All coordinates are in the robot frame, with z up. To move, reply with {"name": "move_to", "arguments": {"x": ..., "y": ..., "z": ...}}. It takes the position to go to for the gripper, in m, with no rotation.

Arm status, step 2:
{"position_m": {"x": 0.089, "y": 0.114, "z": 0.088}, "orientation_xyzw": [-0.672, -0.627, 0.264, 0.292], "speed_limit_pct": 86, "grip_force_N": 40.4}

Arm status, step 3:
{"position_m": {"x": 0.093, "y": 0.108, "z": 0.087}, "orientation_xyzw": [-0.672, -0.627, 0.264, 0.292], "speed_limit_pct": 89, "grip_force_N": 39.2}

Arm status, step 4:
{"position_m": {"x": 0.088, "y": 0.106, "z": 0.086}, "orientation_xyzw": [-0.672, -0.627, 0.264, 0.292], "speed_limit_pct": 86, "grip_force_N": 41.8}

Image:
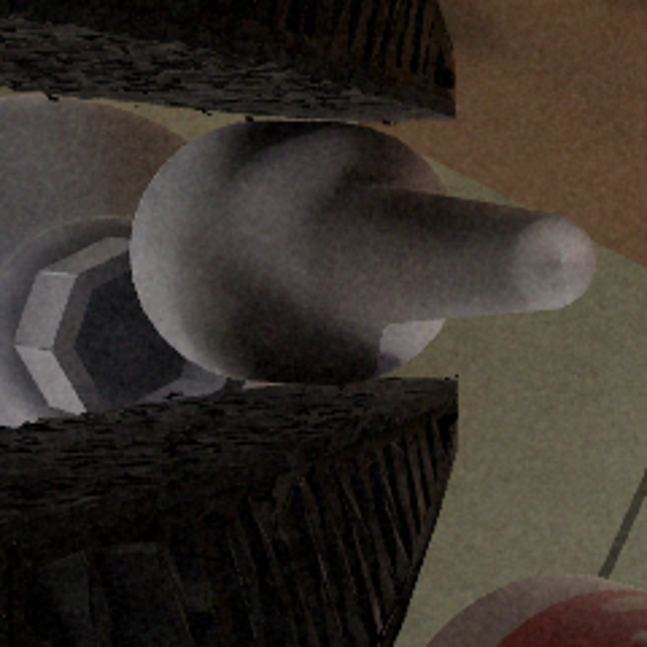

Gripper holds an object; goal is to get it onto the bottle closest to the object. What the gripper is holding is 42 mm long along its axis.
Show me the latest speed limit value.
86%
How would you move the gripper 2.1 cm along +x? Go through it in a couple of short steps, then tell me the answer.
Now at {"x": 0.088, "y": 0.106, "z": 0.086}
Move by {"x": 0.021, "y": 0.000, "z": 0.000}
x: 0.088 + 0.021 = 0.109
y: 0.106 + 0.000 = 0.106
z: 0.086 + 0.000 = 0.086
=> {"name": "move_to", "arguments": {"x": 0.109, "y": 0.106, "z": 0.086}}
